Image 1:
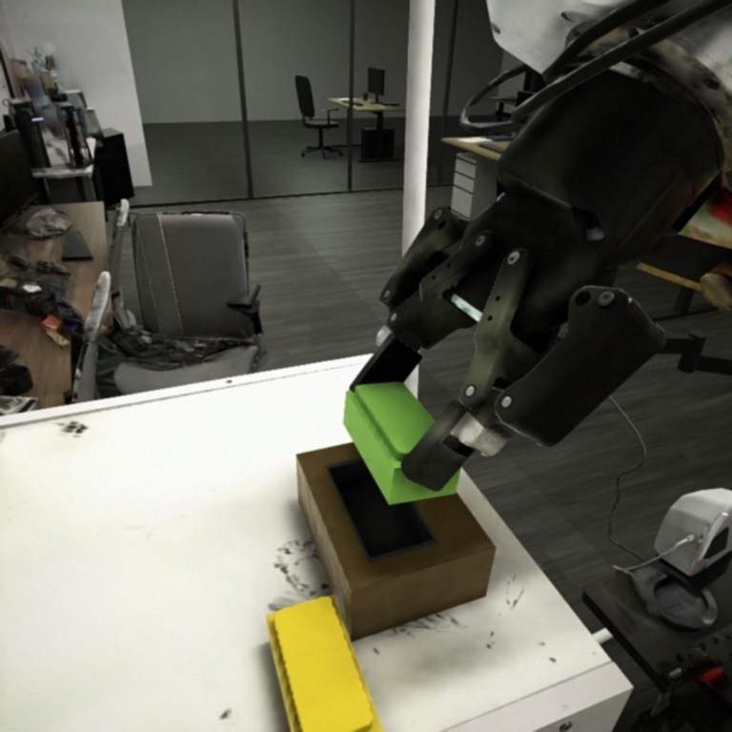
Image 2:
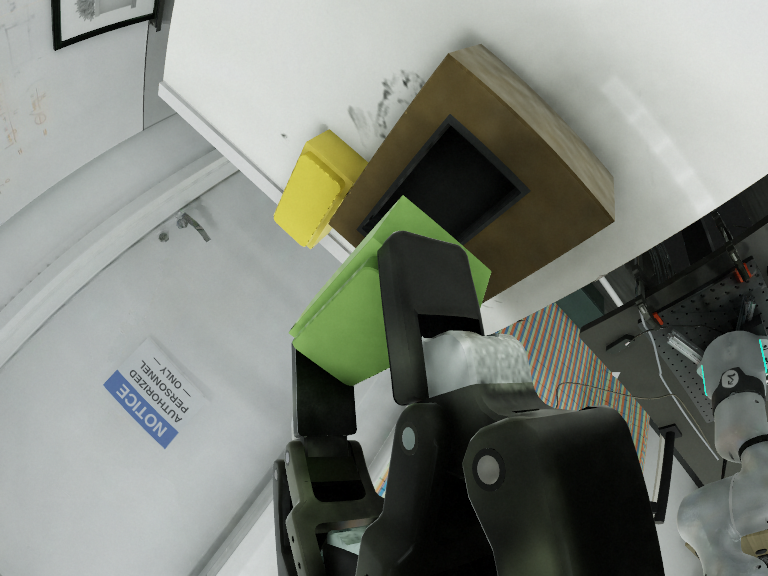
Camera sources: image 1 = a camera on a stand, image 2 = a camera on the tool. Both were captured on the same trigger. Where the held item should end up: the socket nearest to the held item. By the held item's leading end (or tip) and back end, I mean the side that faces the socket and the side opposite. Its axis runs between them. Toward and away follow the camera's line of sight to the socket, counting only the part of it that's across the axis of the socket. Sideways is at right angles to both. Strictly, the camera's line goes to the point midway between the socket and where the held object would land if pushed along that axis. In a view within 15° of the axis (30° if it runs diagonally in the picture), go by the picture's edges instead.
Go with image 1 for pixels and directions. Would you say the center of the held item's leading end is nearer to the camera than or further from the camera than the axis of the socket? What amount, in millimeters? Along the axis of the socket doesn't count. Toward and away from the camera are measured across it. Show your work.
Image 1: leading end at (394, 455), socket at (376, 501)
Image 2: leading end at (388, 286), socket at (430, 211)
Let g be the gap along the axis, d the offset away from image 1's camera, and s the offset to the right in image 1
s ≈ 7.5 mm
In image 1 it looks 21.7 mm out along the axis: 0.71 g + 0.7 d - 0.01 s = 21.7
In image 2 it looks 27.2 mm out along the axis: 0.62 g - 0.69 d + 0.38 s = 27.2
Solving: g = 34.7 mm, d = -4.1 mm
Answer: nearer, 4.1 mm
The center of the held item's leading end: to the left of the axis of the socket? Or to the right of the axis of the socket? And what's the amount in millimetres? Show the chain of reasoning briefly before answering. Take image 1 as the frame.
Leading end at (394, 455), socket at (376, 501)
Gap along the axis ≈ 34.6 mm
Pushed straight in, it lands at (391, 508)
Its miss has a component of 14.6 px to the right
Scale that way ≈ 1.95 px/mm
Offset = 14.6 / 1.95 = 7.5 mm
Answer: right, 7.5 mm
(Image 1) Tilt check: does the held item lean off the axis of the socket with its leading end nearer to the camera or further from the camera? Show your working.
Leading end at (394, 455)
20 mm back along its center line: (400, 420)
If it were straight, that would be at (397, 422)
The difference has a component of 2.0 px further from the camera
At about 1.29 px/mm, that's 2.0 / 1.29 = 1.6 mm
Its back end leans asin(1.6 / 20) = 5° that way, so its leading end points nearer to the camera
Answer: nearer
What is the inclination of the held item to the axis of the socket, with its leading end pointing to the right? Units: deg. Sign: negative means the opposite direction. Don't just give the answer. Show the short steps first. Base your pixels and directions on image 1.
Leading end at (394, 455)
20 mm back along its center line: (400, 420)
If it were straight, that would be at (397, 422)
The difference has a component of 2.9 px to the right
At about 2.17 px/mm, that's 2.9 / 2.17 = 1.3 mm
Its back end leans asin(1.3 / 20) = 4° that way, so its leading end points to the left
Answer: -4
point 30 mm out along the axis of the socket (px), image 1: (379, 456)
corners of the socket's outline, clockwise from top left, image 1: (328, 468), (382, 456), (433, 539), (369, 557)
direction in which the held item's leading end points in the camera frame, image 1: [-0.10, 0.89, 0.45]
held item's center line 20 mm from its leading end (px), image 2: (361, 331)
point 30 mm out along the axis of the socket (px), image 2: (393, 257)
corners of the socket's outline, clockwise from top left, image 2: (448, 123), (521, 192), (416, 278), (361, 228)
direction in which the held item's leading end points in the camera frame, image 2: [0.39, -0.67, 0.64]
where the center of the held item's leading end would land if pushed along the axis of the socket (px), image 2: (430, 230)
